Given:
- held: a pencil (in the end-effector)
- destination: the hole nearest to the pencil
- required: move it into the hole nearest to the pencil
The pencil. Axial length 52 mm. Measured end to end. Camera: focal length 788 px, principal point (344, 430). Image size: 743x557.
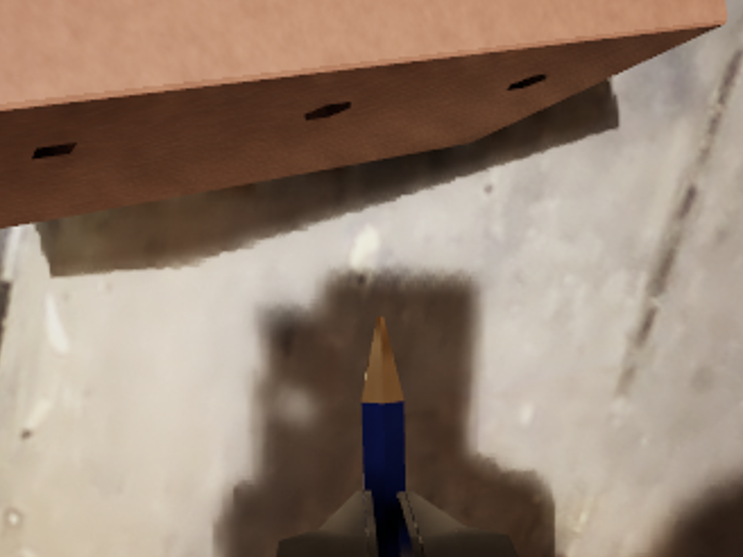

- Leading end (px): (380, 316)
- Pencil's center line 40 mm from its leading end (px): (385, 550)
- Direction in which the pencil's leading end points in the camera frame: [-0.03, -0.98, -0.21]
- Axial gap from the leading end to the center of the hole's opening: 34.5 mm
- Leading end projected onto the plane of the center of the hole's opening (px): (325, 97)
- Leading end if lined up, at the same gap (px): (378, 314)

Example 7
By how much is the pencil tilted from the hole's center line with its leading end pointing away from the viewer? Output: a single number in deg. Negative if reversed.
-1

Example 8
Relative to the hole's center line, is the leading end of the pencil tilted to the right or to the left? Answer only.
Right

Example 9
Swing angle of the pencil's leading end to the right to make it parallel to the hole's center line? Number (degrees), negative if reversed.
-13

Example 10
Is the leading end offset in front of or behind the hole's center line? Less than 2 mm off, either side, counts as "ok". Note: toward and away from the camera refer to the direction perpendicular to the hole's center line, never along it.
In front
